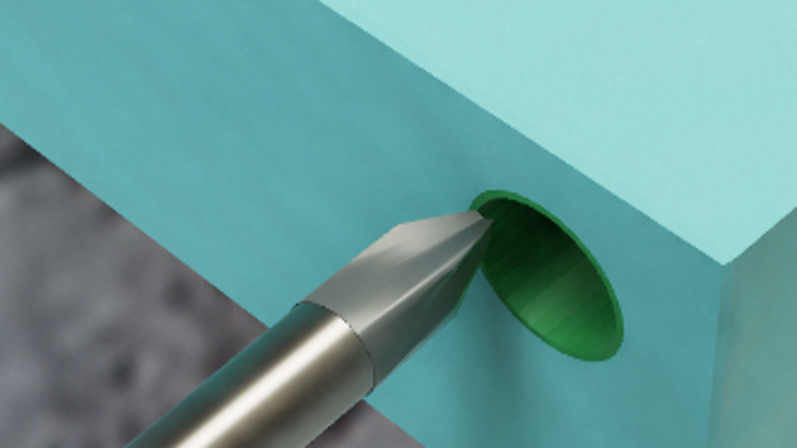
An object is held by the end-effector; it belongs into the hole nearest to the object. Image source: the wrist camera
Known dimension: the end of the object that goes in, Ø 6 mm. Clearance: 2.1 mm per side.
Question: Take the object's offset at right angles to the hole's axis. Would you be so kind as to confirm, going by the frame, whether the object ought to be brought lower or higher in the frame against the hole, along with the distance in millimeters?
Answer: Lower, 4.2 mm

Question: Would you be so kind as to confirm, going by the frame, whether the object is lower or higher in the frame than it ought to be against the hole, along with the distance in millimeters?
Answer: Higher, 4.2 mm

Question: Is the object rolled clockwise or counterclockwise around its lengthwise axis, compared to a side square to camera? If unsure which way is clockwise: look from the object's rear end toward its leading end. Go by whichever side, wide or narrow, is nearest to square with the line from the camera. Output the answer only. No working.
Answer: Counterclockwise

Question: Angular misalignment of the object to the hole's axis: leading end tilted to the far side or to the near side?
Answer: Far side

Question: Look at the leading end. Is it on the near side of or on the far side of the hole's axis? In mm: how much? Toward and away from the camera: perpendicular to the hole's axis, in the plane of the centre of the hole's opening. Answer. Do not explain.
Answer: 0.1 mm to the far side

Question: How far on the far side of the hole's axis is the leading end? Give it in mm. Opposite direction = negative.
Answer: 0.1

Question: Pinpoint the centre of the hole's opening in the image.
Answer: (543, 277)

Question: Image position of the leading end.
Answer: (483, 223)

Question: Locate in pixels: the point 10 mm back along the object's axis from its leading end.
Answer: (357, 328)

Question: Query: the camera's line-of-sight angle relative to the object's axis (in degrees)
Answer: 55

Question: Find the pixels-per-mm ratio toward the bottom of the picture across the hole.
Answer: 18.8

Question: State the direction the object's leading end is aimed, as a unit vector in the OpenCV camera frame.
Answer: [0.73, -0.59, 0.35]

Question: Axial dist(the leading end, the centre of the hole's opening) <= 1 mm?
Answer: Yes

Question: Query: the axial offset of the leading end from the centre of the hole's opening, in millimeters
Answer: 0.6

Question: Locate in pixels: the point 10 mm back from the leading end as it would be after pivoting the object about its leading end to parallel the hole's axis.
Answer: (347, 334)

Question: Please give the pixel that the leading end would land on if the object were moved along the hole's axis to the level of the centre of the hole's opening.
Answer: (492, 216)
